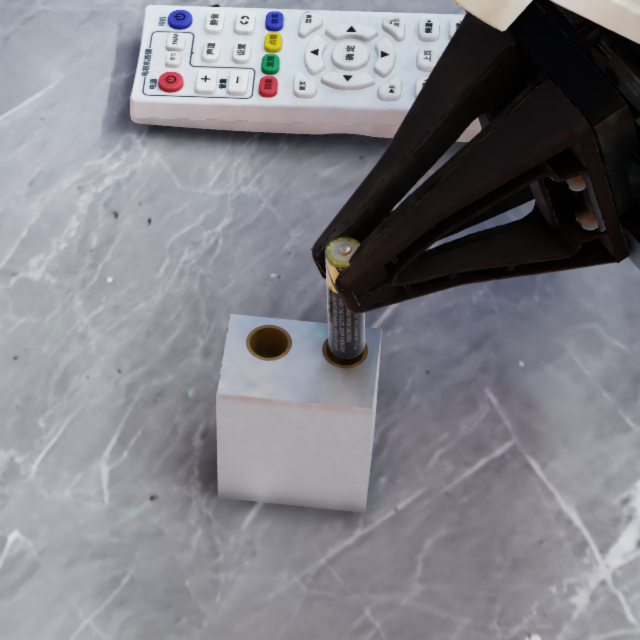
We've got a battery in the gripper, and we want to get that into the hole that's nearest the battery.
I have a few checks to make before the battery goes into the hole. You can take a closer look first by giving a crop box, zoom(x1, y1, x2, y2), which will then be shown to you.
zoom(290, 300, 390, 400)
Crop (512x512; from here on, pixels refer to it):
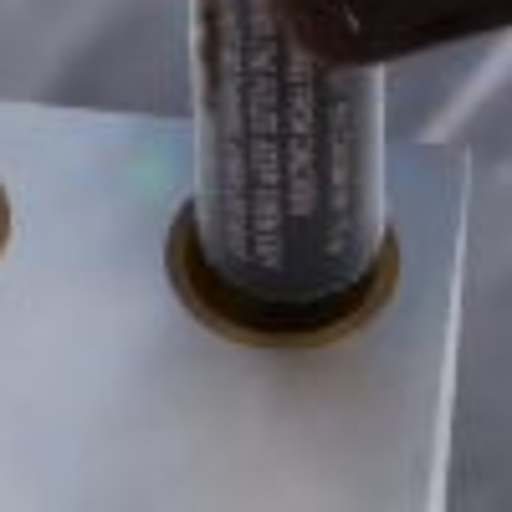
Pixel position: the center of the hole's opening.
(282, 257)
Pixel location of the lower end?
(291, 231)
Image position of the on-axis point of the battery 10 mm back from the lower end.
(288, 124)
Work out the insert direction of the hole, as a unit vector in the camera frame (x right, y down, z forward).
[-0.03, 0.63, 0.78]
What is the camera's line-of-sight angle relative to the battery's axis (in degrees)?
35.7
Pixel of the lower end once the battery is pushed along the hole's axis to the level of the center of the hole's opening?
(290, 258)
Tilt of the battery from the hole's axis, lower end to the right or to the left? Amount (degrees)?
2.7° right
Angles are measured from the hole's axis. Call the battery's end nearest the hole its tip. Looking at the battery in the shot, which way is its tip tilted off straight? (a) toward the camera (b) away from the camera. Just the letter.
b
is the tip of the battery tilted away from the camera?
yes
